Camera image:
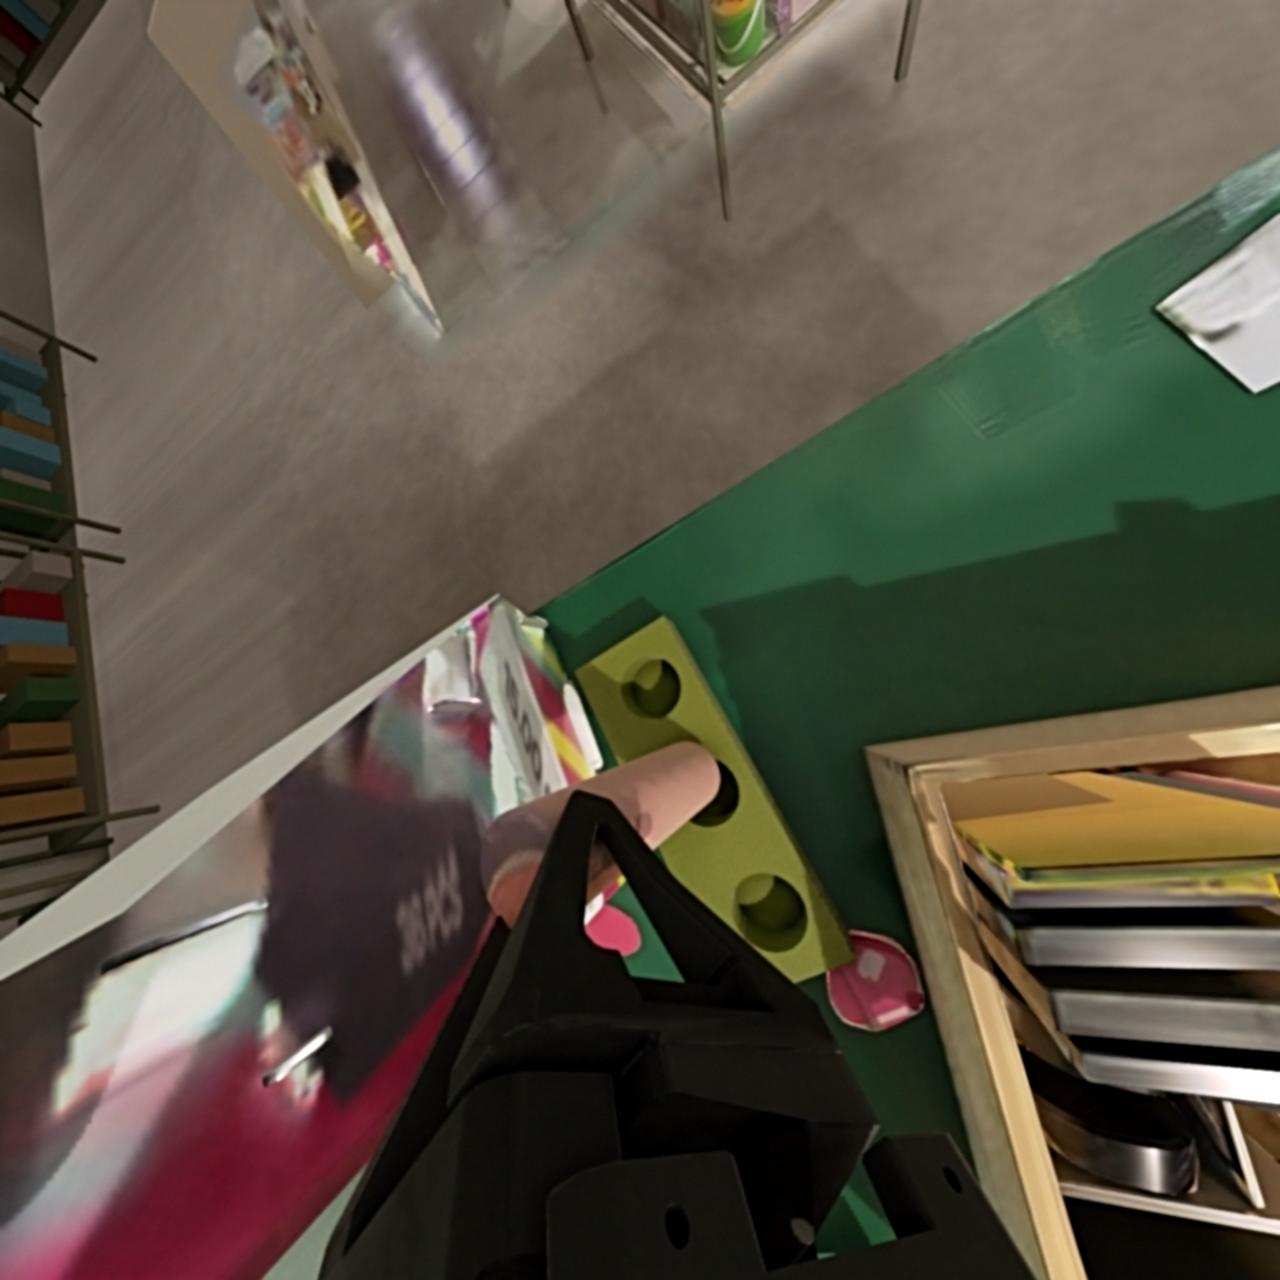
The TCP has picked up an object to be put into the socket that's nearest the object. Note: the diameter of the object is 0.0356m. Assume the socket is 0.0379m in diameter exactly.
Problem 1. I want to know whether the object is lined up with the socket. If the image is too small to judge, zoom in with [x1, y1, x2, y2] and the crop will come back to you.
[620, 680, 790, 850]
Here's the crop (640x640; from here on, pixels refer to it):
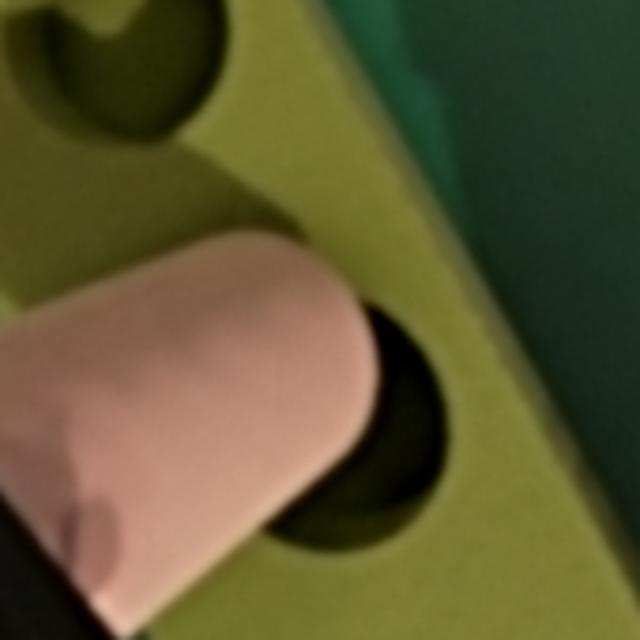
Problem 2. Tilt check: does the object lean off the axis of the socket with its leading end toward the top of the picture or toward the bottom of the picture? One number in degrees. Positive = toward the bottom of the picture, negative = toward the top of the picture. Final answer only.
-4
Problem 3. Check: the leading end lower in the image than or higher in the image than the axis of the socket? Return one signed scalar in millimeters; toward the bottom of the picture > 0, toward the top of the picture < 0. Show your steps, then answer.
Leading end at [261, 352], socket at [319, 419]
Gap along the axis ≈ 5.2 mm
Pushed straight in, it lands at [268, 346]
Its miss has a component of 69.7 px toward the top of the picture
Scale that way ≈ 6.91 px/mm
Offset = 69.7 / 6.91 = 10.1 mm
Answer: -10.1
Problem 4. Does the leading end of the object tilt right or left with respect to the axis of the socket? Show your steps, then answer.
Leading end at [261, 352]
50 mm back along its center line: [105, 446]
If it were straight, that would be at [174, 426]
The difference has a component of 71.7 px left
At about 8.09 px/mm, that's 71.7 / 8.09 = 8.9 mm
Its back end leans asin(8.9 / 50) = 10° that way, so its leading end points right
Answer: right
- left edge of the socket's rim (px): [194, 410]
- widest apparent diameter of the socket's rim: 274 px
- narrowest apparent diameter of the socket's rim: 247 px
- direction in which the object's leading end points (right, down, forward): [0.48, 0.06, 0.88]
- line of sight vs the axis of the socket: 16 degrees
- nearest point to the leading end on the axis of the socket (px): [313, 427]
